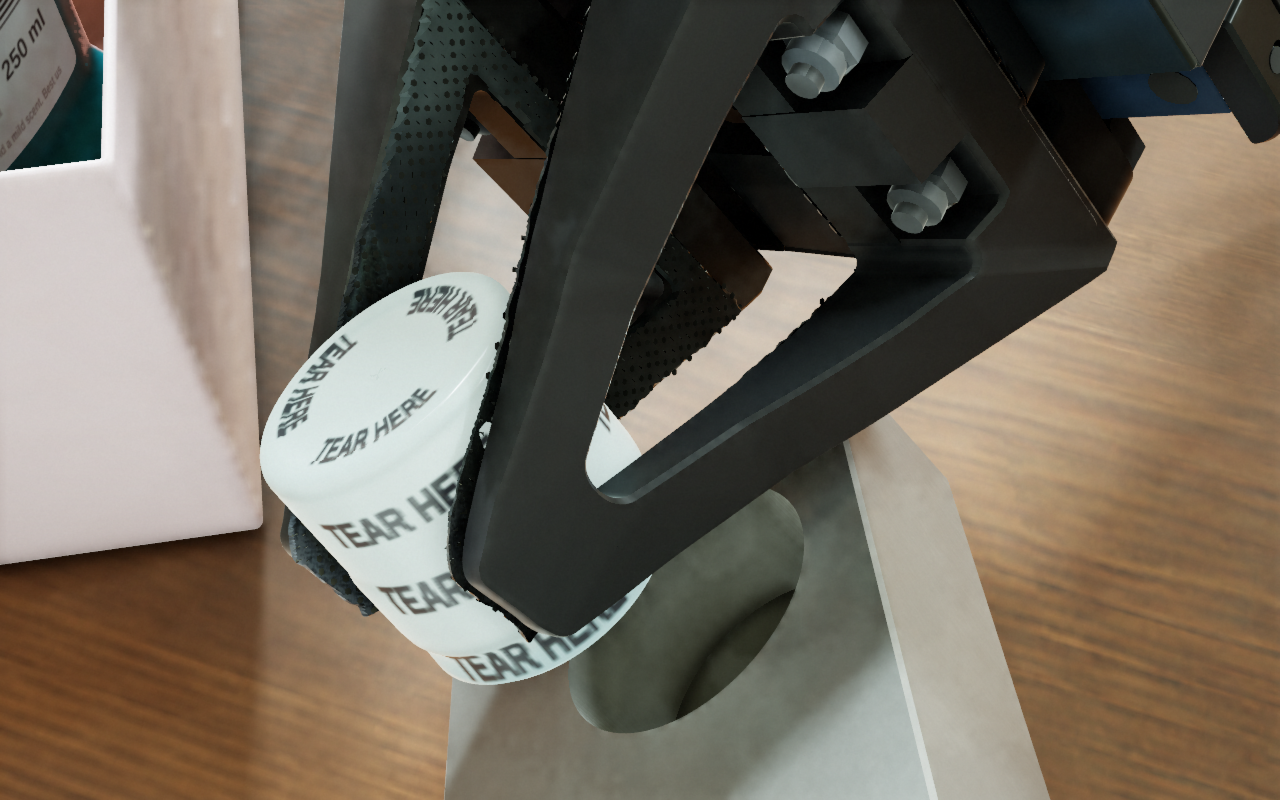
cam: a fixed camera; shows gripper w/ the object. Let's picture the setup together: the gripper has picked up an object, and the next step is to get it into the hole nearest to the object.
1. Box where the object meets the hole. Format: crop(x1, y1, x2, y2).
crop(260, 30, 1030, 800)
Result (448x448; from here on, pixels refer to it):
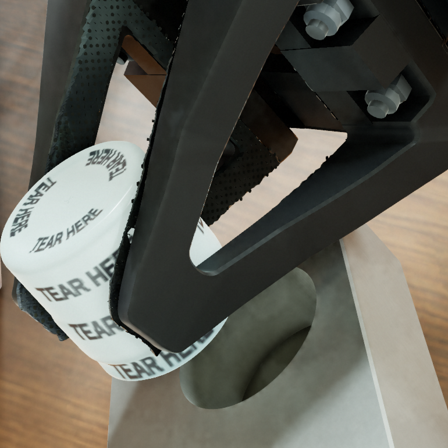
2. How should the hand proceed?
Tilt the object's rear end 5.8 degrees down in the image and 5.0 degrees away from the camera, pivoting on its leading end. Shift the object 7 mm up in the image and 2 mm towards the camera. Then slide it straight in.
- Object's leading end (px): (169, 315)
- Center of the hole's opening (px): (245, 334)
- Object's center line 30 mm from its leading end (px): (76, 209)
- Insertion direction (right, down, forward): [0.62, 0.63, 0.47]
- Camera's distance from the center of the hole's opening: 19.2 cm
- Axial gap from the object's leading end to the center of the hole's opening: 14 mm
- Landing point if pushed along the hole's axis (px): (217, 358)
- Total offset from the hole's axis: 7 mm
